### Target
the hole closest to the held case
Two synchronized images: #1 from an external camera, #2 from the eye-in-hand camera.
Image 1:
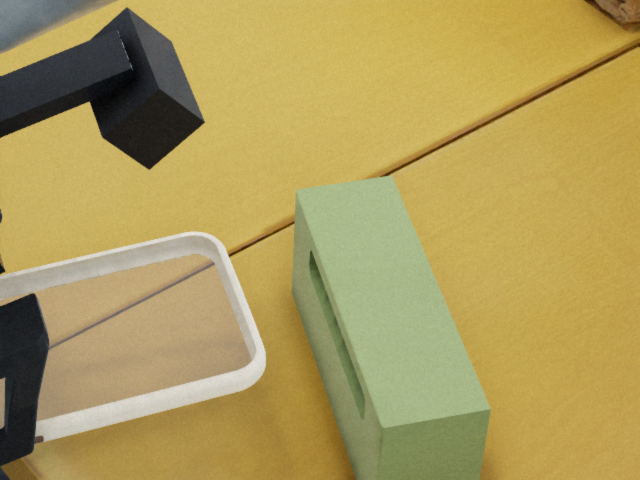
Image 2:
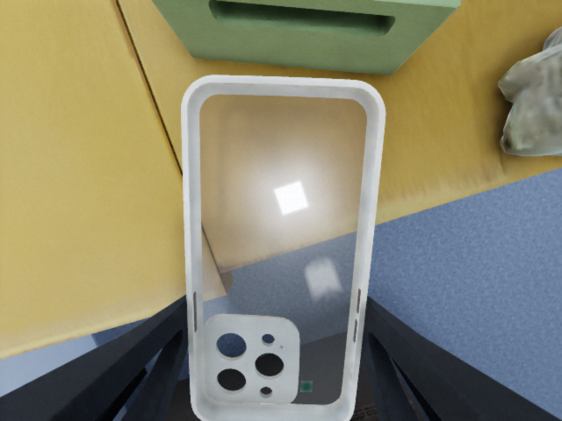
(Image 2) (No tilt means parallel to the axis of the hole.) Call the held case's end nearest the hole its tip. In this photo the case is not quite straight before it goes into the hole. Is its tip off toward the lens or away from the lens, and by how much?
Toward the lens, 4°

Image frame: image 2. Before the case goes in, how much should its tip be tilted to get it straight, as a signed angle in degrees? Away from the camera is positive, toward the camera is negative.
+4°

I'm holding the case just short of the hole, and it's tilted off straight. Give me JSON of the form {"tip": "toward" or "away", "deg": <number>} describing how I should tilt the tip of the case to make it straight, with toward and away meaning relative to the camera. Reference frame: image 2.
{"tip": "away", "deg": 4}

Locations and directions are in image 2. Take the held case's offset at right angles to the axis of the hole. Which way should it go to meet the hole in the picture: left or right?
Right

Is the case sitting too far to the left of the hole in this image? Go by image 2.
Yes

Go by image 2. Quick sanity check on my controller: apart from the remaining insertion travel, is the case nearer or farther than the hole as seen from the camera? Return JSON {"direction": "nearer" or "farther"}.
{"direction": "nearer"}

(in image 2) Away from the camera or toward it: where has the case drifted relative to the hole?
Toward it

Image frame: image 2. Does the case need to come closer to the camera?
No.

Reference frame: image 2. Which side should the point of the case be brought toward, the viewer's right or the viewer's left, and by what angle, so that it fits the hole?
The viewer's right, 3°

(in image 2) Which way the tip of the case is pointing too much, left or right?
It points too much to the left.

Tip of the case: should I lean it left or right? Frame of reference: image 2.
Right.
